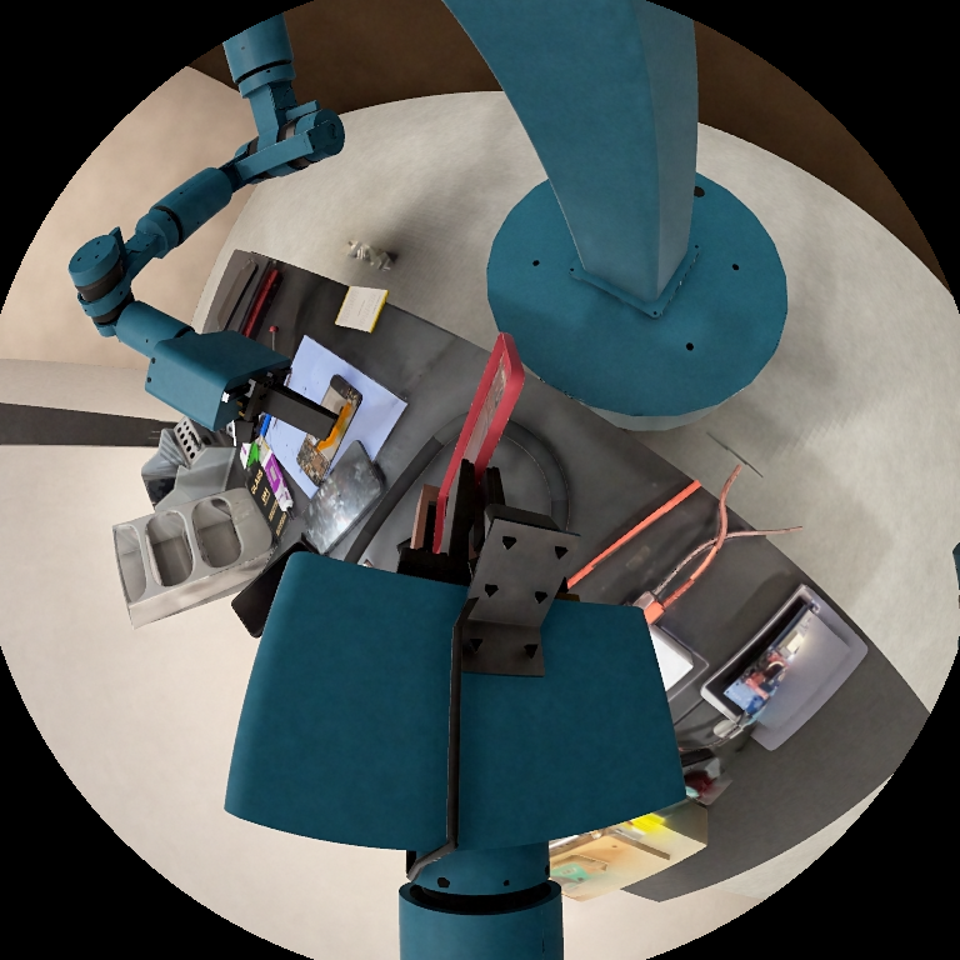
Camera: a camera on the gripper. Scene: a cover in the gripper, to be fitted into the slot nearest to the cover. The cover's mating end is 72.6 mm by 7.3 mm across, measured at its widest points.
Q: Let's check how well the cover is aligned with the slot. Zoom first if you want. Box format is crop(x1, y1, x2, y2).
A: crop(270, 260, 670, 660)
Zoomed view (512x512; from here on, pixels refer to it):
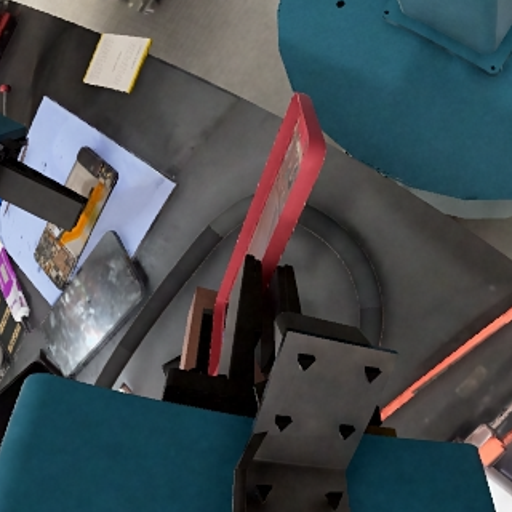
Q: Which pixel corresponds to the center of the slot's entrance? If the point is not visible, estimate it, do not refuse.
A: (205, 358)
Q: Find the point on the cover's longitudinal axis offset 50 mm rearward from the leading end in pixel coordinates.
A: (239, 286)
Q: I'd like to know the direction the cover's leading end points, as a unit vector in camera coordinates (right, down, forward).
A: [-0.33, 0.72, 0.61]
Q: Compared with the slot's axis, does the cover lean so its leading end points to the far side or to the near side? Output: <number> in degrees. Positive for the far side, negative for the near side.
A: -1
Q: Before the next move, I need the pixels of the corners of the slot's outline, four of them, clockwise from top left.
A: (203, 313), (217, 316), (208, 411), (191, 407)
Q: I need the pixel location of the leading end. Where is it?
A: (216, 345)
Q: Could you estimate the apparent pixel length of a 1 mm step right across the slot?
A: 1.6
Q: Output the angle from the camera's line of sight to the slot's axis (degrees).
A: 39°
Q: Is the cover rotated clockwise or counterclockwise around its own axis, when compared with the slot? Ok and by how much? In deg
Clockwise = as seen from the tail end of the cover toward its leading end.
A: counterclockwise, 1°
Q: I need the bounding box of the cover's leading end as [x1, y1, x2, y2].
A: [207, 307, 224, 388]
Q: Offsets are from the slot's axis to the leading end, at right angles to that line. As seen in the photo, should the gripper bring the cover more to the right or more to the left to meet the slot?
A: It should bring it more to the left.
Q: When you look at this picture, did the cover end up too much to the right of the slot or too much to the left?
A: right
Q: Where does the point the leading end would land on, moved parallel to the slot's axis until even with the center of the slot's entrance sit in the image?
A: (212, 355)
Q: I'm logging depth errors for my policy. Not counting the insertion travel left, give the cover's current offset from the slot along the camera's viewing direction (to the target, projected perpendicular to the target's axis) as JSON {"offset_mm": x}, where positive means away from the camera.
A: {"offset_mm": 4.1}
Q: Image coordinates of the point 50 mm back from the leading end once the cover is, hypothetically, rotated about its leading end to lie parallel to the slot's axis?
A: (238, 287)
